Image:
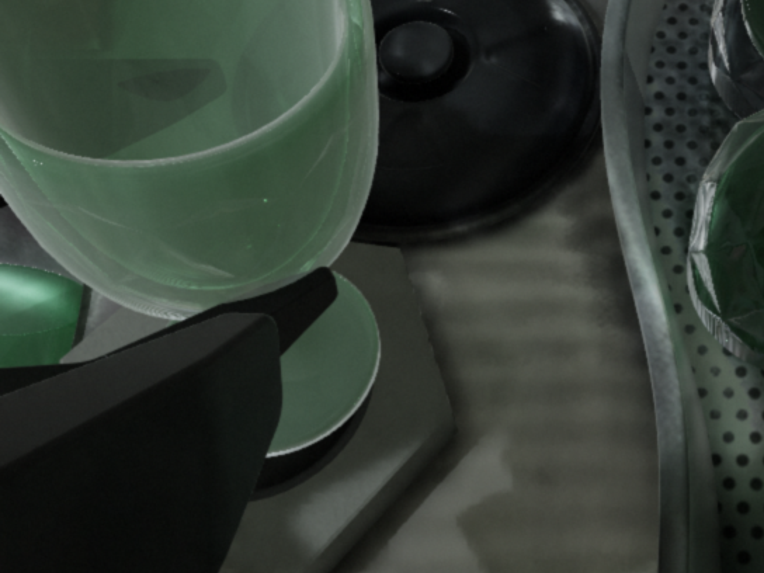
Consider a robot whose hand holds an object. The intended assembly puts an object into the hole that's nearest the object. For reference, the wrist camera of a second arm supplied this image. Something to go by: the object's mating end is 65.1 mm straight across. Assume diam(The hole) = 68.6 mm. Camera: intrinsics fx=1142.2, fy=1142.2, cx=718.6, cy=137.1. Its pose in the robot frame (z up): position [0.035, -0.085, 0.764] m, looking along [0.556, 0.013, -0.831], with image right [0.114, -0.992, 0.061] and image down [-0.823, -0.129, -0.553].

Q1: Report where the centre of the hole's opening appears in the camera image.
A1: (254, 385)
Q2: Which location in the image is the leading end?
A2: (271, 357)
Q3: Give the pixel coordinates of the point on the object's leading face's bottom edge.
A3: (246, 458)
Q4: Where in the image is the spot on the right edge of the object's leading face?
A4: (378, 364)
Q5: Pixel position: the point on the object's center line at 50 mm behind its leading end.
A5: (244, 275)
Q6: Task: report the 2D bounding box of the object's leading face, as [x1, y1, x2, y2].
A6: [158, 268, 380, 457]
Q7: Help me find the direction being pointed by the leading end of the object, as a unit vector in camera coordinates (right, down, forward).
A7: [-0.15, 0.61, 0.78]
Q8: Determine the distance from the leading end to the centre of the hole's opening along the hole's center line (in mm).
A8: 13.7 mm
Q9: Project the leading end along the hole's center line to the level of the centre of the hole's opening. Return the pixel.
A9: (283, 374)
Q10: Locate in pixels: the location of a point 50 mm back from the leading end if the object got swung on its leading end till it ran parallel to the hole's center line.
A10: (224, 286)
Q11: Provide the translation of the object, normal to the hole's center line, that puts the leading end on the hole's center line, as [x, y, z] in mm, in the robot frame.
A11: [-4.8, 7.7, 0.0]
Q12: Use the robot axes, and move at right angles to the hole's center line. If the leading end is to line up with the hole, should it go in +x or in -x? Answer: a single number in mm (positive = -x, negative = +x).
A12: 4.8
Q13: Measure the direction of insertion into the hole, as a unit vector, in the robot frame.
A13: [0.00, 0.00, -1.00]
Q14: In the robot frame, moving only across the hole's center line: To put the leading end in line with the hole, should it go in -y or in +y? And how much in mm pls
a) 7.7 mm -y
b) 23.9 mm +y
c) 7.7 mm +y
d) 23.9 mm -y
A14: c
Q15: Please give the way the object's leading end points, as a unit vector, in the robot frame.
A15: [-0.09, 0.08, -0.99]
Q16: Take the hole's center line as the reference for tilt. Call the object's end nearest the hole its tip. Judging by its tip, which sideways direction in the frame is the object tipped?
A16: Left
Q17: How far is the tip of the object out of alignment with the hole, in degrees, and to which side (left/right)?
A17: 5 degrees, left
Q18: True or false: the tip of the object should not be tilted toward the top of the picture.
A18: False
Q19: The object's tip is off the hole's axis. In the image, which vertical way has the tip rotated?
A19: Down
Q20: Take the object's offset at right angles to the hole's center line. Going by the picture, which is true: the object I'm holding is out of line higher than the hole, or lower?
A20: higher
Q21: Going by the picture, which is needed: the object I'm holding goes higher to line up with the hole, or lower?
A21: lower
